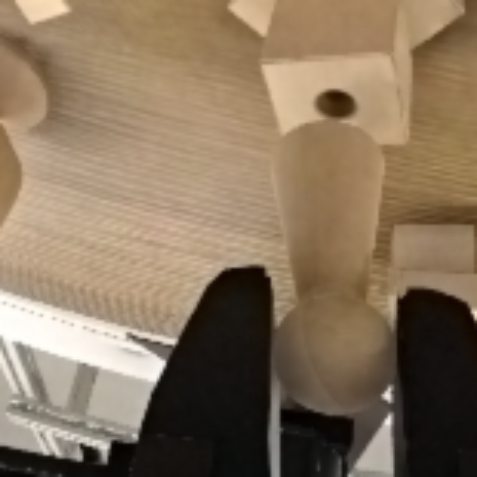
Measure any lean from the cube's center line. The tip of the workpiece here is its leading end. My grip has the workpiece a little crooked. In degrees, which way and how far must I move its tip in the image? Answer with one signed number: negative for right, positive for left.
-6°

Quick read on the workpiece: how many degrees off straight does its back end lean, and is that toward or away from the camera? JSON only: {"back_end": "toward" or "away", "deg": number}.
{"back_end": "toward", "deg": 11}

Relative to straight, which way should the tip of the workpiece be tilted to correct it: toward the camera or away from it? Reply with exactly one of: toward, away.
toward
